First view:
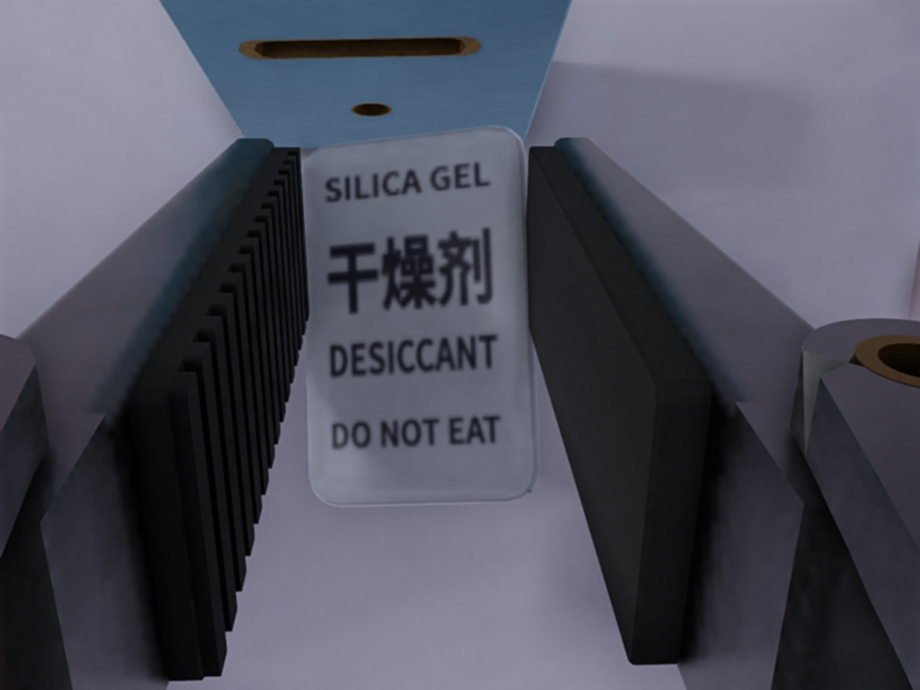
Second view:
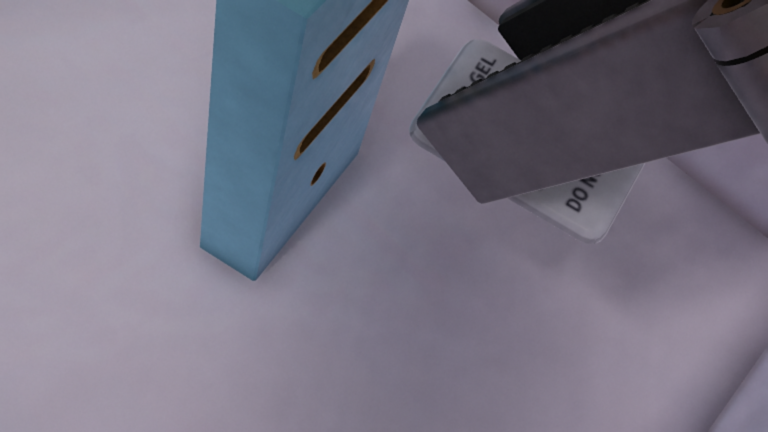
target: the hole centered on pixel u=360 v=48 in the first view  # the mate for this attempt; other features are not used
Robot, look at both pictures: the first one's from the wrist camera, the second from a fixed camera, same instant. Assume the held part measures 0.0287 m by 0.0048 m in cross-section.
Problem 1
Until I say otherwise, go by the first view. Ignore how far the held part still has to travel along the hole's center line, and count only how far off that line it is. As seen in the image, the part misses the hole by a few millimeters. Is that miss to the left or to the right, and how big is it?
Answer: To the right, 6.2 mm
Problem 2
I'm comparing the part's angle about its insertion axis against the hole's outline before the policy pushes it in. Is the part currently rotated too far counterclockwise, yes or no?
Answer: Yes.
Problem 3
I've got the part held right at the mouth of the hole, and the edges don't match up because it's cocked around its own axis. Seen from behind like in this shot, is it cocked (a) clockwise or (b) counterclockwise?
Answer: b
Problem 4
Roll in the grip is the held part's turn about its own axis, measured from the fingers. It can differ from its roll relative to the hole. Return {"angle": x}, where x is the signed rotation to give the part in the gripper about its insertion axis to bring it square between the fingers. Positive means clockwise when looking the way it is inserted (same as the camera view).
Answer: {"angle": 17}
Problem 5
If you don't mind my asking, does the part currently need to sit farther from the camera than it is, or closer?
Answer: farther
